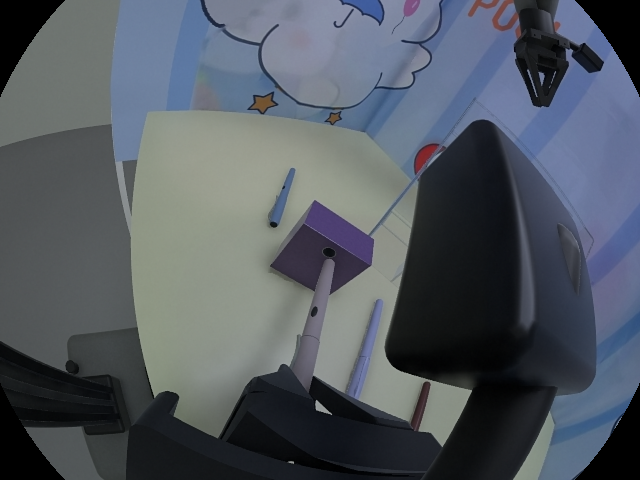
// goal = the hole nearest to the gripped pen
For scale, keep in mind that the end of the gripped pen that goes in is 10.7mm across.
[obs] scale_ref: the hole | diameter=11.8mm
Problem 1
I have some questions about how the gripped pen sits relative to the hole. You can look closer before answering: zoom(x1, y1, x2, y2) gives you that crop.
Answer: zoom(300, 210, 400, 310)
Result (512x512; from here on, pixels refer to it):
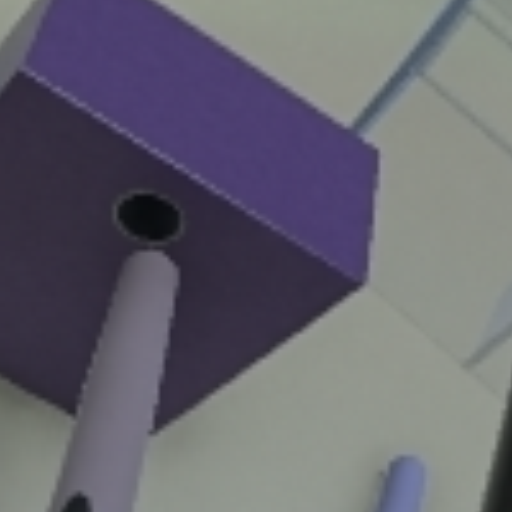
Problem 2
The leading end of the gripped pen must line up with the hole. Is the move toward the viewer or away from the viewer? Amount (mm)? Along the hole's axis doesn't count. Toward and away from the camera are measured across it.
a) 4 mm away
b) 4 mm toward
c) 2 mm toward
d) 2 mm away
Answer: b
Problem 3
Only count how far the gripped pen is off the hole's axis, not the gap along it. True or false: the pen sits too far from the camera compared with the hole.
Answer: True
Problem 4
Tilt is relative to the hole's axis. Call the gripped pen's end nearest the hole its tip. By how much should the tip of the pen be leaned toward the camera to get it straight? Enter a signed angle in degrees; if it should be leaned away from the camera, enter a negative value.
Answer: 10°
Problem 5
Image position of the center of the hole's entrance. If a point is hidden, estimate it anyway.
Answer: (148, 217)
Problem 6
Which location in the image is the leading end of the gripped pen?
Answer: (151, 267)
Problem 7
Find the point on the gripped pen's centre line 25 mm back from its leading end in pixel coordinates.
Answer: (128, 361)
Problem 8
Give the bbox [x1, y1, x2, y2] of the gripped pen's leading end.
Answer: [125, 245, 178, 287]
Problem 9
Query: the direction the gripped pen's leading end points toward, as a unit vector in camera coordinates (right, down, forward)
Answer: [0.18, -0.54, 0.82]
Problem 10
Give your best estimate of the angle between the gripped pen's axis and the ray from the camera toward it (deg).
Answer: 39
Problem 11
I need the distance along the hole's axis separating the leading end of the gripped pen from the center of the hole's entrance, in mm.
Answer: 8
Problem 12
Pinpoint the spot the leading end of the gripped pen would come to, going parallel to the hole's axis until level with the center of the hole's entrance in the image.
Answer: (160, 236)
